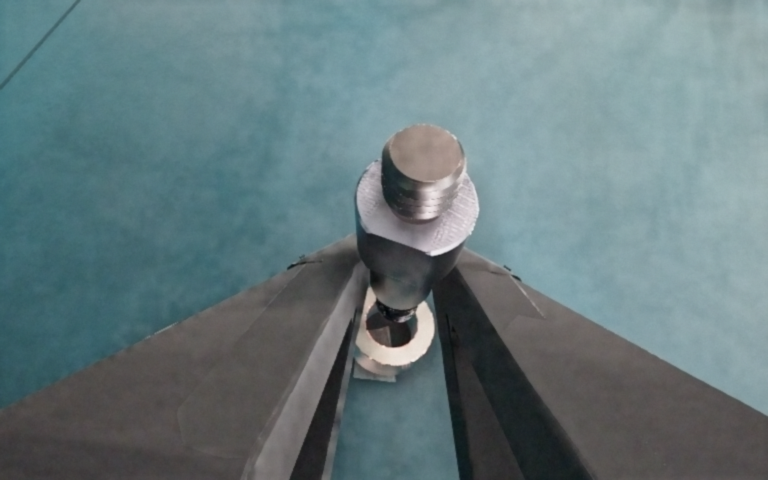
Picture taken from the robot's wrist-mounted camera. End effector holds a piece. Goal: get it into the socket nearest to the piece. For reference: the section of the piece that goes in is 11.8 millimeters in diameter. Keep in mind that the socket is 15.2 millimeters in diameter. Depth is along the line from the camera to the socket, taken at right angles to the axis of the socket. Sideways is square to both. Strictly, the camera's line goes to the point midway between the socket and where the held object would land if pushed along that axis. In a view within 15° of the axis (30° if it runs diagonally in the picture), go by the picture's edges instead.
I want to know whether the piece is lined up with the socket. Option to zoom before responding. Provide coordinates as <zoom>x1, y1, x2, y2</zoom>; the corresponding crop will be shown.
<zoom>300, 210, 500, 410</zoom>
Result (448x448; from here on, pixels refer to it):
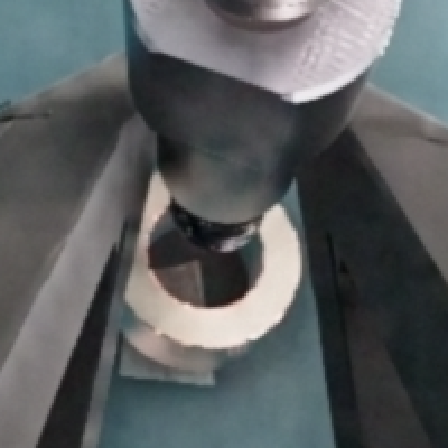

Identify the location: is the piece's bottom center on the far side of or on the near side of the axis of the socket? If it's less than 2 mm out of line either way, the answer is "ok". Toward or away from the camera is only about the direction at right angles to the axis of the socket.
far side

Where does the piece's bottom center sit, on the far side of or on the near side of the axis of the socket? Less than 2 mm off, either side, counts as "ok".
far side

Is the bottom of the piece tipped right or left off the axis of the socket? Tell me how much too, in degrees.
right, 3°

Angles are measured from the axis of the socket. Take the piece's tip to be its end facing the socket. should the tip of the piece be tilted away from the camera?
no

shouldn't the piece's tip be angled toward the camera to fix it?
yes

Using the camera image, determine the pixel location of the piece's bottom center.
(217, 209)

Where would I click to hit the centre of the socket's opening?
(205, 250)

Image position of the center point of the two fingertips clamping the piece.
(231, 91)

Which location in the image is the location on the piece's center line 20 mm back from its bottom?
(228, 152)

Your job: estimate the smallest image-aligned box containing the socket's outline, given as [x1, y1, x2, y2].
[146, 196, 264, 309]

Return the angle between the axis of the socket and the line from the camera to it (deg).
25°

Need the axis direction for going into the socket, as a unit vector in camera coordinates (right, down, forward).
[-0.15, 0.55, 0.82]

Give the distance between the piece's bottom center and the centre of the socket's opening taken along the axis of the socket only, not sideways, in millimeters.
7.1 mm

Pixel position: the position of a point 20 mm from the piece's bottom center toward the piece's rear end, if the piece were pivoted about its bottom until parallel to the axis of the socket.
(249, 129)

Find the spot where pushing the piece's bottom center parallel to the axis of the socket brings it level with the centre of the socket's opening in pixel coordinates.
(208, 233)

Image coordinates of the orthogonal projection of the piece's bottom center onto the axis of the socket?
(215, 228)
